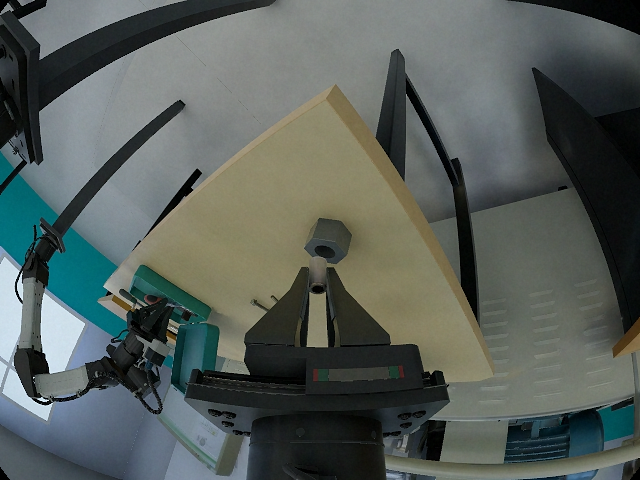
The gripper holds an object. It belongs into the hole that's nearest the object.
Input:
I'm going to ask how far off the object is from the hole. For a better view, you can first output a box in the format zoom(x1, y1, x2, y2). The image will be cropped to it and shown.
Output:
zoom(260, 210, 360, 310)
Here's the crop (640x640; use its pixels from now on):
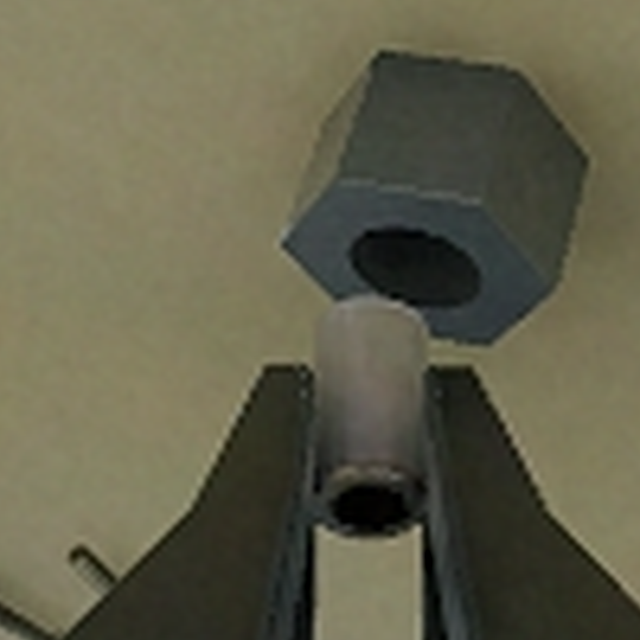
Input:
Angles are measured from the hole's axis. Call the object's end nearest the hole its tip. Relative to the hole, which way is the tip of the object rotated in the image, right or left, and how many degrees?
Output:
Left, 13 degrees
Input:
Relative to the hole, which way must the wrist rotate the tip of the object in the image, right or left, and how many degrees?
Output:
Right, 13 degrees
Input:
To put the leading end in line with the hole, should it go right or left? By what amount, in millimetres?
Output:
2.6 mm right
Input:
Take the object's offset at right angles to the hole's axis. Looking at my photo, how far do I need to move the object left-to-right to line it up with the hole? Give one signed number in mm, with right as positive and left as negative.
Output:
+2.6 mm
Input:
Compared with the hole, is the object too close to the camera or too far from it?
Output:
Too close
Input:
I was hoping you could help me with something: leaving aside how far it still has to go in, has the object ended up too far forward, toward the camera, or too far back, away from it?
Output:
forward
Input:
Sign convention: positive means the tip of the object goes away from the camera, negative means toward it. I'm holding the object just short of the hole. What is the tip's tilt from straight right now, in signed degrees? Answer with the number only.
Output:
12
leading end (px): [370, 331]
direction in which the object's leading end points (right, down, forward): [0.00, -0.69, 0.72]
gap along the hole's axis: 12.5 mm
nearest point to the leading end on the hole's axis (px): [386, 363]
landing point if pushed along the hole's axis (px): [400, 237]
